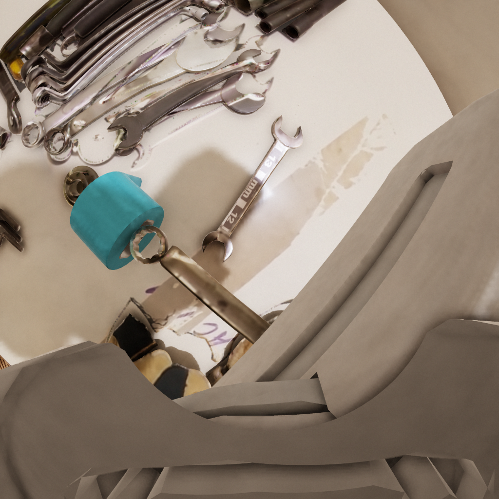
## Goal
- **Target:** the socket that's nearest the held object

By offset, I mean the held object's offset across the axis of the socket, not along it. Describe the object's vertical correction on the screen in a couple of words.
Move it down
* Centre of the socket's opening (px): [136, 239]
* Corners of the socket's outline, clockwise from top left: [145, 220], [153, 222], [129, 256], [119, 257]
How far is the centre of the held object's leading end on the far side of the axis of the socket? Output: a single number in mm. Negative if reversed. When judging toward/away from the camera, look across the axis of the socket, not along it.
-9.0
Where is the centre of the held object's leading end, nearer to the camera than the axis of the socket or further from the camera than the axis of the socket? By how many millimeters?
9.0 mm nearer
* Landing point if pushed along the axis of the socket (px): [135, 233]
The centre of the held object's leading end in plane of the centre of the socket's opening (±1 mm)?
Yes
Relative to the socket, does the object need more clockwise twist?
No.
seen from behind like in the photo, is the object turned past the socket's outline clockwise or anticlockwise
clockwise
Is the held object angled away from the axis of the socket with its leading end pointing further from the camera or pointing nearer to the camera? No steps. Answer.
Further
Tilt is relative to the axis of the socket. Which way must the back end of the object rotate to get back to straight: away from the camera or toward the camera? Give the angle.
Away from the camera, 5°
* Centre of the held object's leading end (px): [135, 233]
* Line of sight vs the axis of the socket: 70 deg
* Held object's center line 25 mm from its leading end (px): [165, 260]
